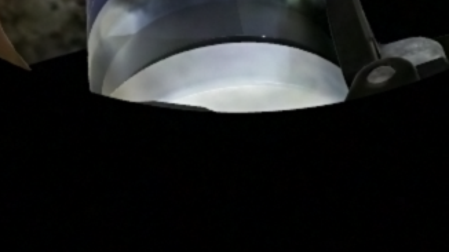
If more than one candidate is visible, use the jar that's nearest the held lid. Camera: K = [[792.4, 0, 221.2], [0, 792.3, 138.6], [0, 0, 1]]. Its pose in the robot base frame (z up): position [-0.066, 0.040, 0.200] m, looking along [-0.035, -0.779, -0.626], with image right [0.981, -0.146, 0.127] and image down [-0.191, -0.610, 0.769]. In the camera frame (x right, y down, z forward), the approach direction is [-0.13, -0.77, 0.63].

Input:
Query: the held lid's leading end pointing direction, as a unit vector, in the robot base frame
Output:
[0.01, -0.06, -1.00]
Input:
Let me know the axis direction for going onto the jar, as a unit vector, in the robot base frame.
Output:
[0.00, 0.00, -1.00]
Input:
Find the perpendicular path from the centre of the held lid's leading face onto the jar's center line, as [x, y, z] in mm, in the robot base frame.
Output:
[0.4, 0.6, 0.0]
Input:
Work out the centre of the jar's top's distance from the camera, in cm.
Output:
18.6 cm
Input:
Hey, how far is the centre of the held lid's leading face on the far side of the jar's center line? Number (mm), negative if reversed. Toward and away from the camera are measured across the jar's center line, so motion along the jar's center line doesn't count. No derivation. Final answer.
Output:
1
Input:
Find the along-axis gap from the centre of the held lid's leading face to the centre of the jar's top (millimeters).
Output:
6 mm
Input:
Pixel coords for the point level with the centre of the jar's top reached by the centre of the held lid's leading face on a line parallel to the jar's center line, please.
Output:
(228, 129)
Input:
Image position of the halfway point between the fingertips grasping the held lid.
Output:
(219, 68)
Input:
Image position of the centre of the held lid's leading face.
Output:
(231, 150)
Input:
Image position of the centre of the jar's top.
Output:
(229, 128)
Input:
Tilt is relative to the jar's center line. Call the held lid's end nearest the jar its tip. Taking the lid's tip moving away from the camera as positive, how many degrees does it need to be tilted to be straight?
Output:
-3°
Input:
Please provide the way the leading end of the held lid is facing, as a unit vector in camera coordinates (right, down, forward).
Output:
[-0.11, -0.73, 0.67]
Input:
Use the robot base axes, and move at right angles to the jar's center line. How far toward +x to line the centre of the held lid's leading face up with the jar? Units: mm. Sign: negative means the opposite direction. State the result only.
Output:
0
